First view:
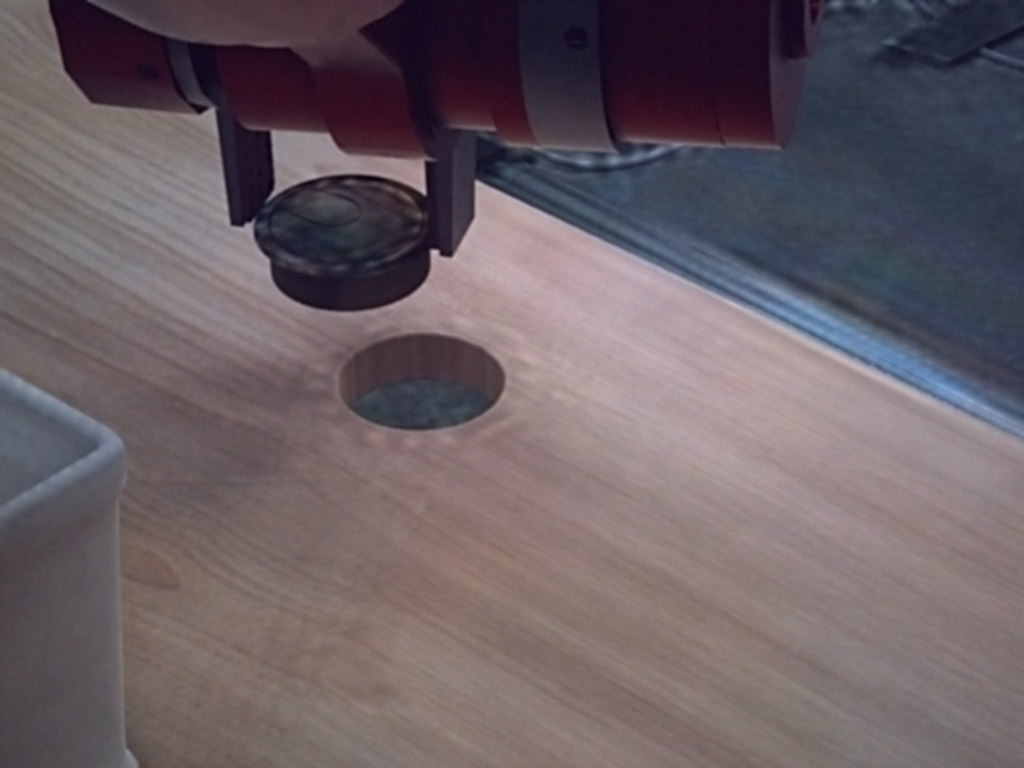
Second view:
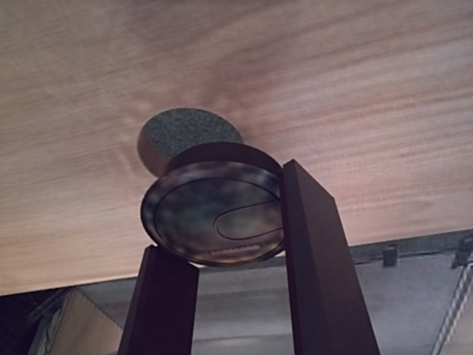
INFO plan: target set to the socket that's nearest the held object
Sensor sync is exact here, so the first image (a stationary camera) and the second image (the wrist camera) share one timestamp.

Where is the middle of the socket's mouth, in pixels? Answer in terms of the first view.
(421, 380)
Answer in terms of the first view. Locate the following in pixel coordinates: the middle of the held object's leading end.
(350, 267)
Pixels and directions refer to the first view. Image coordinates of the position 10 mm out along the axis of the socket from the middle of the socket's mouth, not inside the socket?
(420, 349)
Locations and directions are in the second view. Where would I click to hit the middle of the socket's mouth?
(191, 153)
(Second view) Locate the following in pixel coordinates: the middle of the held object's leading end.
(224, 191)
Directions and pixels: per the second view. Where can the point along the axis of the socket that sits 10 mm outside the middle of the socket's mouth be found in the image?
(189, 170)
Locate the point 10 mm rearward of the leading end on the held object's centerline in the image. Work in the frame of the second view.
(223, 214)
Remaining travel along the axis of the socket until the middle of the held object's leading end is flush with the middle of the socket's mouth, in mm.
31.7 mm
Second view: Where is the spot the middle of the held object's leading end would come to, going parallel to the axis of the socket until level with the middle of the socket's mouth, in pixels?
(228, 131)
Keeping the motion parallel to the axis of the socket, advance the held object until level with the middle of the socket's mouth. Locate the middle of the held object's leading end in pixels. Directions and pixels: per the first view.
(354, 365)
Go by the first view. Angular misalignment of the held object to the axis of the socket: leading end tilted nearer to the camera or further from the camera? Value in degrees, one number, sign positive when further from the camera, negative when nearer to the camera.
0
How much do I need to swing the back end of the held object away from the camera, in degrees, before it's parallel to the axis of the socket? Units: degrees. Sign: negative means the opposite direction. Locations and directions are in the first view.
0
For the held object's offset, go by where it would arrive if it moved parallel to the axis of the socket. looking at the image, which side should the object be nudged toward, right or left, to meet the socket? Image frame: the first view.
right
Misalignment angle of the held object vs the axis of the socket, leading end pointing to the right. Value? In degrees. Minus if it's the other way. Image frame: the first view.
1
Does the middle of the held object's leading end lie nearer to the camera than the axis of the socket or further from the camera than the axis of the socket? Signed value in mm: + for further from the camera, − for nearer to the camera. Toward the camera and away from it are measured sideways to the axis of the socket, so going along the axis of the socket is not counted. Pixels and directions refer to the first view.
7.8
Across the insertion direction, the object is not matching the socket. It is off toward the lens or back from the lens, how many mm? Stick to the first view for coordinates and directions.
Back from the lens, 7.8 mm.
